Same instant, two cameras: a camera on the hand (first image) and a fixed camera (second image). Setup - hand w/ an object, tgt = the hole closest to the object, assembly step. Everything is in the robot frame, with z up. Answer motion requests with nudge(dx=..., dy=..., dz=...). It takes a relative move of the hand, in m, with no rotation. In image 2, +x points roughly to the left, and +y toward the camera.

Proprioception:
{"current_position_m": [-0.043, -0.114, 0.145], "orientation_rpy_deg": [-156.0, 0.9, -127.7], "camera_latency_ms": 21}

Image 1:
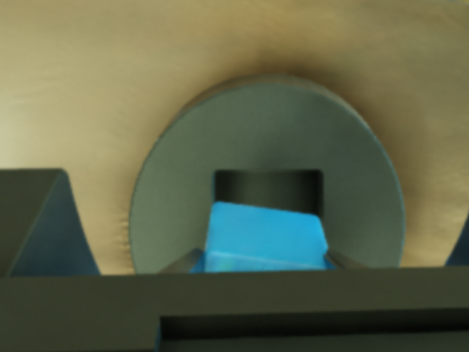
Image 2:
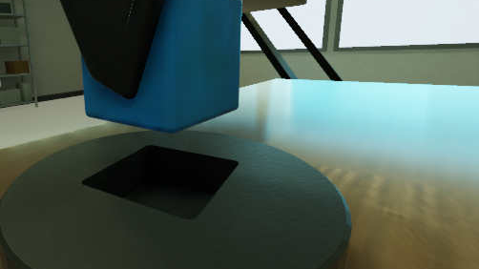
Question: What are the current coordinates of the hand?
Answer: [-0.043, -0.114, 0.145]
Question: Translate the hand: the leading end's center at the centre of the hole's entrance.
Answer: nudge(dx=0.000, dy=-0.003, dz=-0.018)
